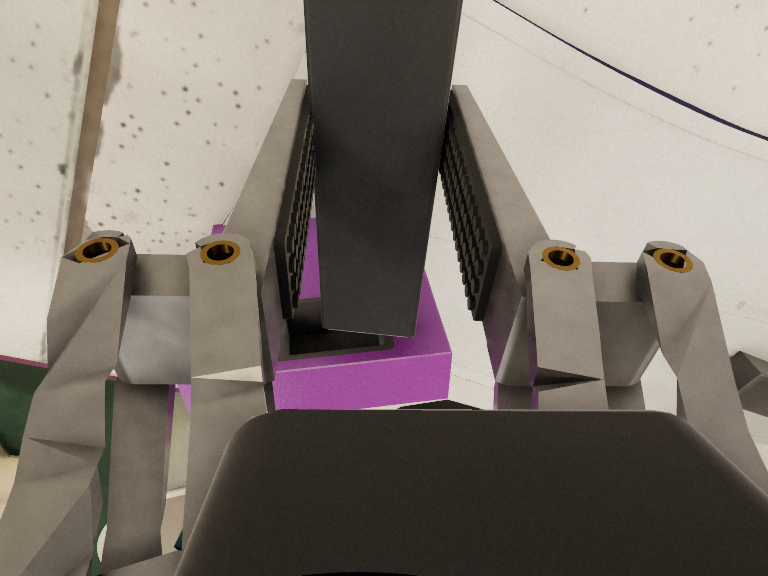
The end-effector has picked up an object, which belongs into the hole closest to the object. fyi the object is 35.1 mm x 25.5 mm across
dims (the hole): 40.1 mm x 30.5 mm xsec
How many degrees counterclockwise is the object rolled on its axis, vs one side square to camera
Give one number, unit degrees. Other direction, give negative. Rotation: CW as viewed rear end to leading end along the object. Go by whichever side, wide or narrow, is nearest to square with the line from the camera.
-4

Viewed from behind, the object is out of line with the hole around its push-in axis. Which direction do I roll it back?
Counterclockwise

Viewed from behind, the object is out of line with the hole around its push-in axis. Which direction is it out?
Clockwise

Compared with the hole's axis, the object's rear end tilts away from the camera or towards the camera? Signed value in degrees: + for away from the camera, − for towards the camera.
-7

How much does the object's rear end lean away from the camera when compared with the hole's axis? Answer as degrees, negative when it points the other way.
-7

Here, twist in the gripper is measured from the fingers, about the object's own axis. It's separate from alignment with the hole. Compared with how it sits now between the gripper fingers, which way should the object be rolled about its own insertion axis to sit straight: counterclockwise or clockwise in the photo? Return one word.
counterclockwise

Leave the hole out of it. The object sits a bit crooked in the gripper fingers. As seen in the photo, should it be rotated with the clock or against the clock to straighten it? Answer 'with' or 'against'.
against

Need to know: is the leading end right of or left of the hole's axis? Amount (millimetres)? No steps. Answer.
16.3 mm right

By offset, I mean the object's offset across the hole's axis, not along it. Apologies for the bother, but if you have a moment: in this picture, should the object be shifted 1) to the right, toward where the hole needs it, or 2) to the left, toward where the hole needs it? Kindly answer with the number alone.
2

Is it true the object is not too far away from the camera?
Yes

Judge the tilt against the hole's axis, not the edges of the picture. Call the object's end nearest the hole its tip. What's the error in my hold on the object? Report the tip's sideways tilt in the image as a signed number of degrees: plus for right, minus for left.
-3°

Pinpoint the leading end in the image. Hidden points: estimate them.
(371, 309)

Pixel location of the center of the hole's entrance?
(331, 323)

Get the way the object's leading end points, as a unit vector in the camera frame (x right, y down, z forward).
[-0.05, 0.70, 0.71]

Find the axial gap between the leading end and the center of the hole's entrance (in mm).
11.6

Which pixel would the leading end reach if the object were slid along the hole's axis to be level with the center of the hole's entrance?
(372, 331)

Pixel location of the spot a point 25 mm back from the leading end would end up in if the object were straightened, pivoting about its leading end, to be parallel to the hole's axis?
(369, 257)
